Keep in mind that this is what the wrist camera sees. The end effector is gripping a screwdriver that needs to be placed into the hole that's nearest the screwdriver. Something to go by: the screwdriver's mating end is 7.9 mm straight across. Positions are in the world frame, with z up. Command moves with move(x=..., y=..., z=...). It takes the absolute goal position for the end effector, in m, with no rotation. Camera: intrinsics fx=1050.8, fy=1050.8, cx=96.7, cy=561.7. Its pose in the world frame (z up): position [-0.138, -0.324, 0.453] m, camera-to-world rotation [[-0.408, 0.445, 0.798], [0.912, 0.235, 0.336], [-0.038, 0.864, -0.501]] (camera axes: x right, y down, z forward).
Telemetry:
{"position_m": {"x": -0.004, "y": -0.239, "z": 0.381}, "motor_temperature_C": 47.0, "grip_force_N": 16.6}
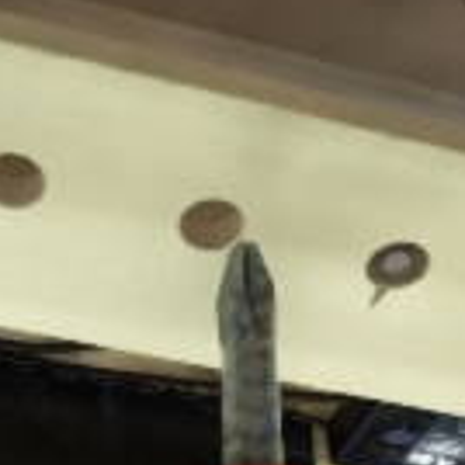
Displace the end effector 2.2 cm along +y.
move(x=-0.004, y=-0.217, z=0.381)
